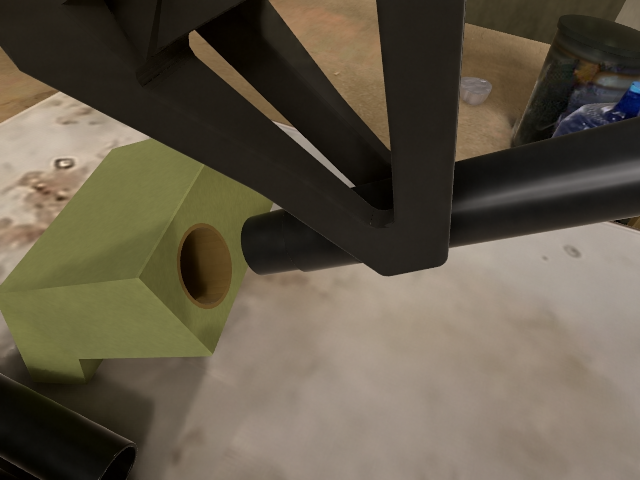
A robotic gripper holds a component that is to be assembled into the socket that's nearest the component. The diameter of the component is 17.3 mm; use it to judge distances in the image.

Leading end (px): x=258, y=245
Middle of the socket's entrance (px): x=206, y=265
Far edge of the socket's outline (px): x=229, y=262
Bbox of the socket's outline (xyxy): [180, 227, 229, 304]
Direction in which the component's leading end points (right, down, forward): [-0.88, 0.18, 0.44]
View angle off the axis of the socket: 52°
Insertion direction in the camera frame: [-0.90, 0.12, 0.41]
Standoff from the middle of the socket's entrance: 15.4 mm
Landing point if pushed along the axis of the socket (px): x=209, y=252
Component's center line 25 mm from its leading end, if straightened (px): x=350, y=233
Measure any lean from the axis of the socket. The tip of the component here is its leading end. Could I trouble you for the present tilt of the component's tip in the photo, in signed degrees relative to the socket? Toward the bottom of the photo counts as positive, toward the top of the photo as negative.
+4°
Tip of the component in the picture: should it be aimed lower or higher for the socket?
higher
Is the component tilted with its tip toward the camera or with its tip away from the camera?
It's tilted 2° with its tip away from the camera.
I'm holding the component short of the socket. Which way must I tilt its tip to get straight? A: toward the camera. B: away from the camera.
A
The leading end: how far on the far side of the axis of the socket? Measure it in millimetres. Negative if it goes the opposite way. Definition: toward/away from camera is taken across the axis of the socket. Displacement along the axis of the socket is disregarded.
1.9
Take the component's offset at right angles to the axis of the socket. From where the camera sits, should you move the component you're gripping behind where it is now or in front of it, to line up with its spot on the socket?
In front
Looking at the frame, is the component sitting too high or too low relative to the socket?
Too high
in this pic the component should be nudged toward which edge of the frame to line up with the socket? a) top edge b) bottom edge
b
